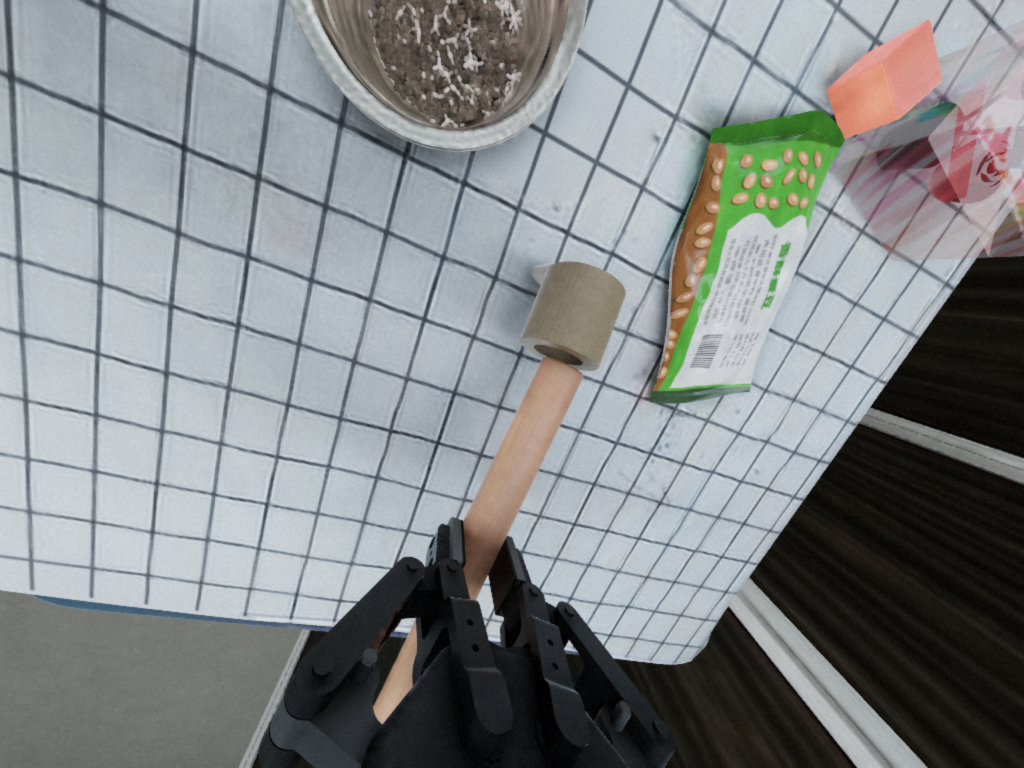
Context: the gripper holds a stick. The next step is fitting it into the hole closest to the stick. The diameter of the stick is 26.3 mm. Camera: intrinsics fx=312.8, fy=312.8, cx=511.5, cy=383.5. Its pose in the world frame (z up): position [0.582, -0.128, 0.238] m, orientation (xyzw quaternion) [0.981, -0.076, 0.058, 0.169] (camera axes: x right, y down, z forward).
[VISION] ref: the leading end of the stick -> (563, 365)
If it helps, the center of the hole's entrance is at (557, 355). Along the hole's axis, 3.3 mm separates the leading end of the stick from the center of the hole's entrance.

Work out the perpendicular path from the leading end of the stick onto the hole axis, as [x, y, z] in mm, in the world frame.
[-5.0, 4.4, 2.4]
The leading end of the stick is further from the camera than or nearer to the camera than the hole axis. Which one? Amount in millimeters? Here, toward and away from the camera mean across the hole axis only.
Can't tell exactly from this view: probably between 4.0 mm nearer and 7.0 mm further. I'd look again from closer, or from another side.
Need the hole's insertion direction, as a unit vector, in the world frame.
[0.52, 0.79, -0.33]
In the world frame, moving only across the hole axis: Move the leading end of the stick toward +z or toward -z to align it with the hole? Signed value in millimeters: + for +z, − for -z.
2.4
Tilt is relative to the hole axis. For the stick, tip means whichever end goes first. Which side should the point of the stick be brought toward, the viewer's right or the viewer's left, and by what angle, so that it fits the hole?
The viewer's left, 5°
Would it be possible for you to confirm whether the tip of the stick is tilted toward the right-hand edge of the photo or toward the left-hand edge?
It is tilted toward the right-hand edge.
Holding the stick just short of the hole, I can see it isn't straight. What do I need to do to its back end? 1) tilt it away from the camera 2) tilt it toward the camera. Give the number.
2
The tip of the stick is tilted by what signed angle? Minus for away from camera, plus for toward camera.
+4°
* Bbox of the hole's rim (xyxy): [533, 344, 582, 365]
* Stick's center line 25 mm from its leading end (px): (545, 403)
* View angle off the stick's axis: 82°
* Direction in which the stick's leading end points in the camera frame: [0.44, -0.90, 0.01]
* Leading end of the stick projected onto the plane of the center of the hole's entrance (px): (565, 360)
